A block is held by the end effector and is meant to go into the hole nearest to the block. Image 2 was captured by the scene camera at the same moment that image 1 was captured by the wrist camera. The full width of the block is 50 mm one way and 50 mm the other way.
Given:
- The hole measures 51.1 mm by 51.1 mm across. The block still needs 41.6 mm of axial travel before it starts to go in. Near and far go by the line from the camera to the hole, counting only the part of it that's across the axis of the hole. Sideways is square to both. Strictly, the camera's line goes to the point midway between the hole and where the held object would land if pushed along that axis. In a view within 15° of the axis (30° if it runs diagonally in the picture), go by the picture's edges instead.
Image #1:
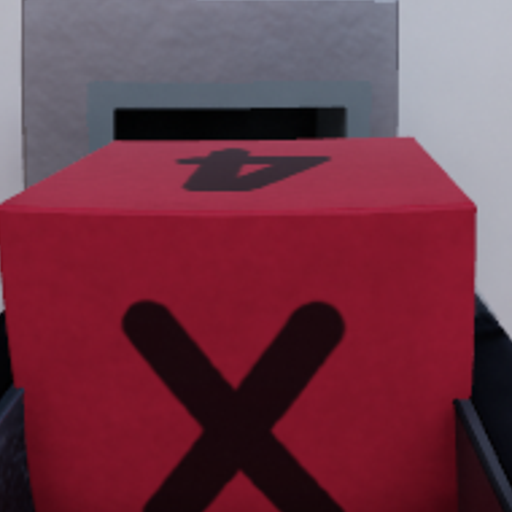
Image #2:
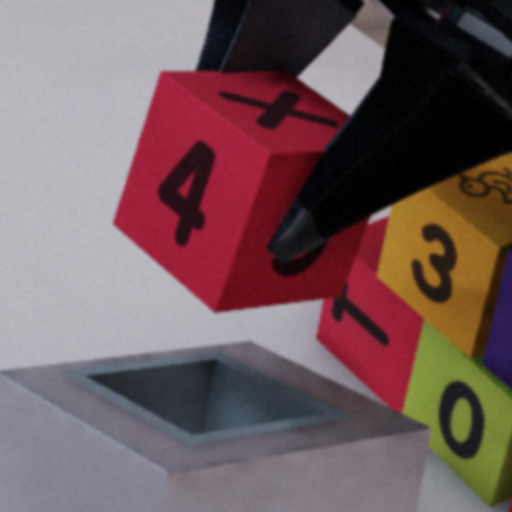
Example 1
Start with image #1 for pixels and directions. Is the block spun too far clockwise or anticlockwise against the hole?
anticlockwise

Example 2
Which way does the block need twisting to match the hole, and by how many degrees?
Clockwise, 1.8°

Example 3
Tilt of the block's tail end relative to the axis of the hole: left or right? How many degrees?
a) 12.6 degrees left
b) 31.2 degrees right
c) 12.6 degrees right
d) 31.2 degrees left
a

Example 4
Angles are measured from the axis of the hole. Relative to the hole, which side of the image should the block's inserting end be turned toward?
Left

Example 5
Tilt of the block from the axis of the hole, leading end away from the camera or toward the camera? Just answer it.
away
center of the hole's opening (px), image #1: [233, 223]
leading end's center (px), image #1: [265, 285]
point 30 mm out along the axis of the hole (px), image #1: [257, 263]
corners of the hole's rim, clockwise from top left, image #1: [113, 108], [346, 106], [343, 321], [120, 334]
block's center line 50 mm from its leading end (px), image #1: [237, 430]
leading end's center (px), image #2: [226, 261]
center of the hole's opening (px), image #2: [204, 394]
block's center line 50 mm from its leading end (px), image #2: [279, 109]
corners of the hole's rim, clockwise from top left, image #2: [84, 375], [216, 359], [325, 413], [192, 435]
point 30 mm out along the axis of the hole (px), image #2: [219, 298]
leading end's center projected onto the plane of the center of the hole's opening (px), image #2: [207, 395]
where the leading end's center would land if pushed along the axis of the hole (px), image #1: [230, 224]

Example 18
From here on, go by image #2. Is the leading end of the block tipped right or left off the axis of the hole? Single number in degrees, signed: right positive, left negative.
-9.6

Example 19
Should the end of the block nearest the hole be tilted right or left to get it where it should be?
right

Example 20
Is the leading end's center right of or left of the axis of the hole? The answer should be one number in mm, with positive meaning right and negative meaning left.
0.7
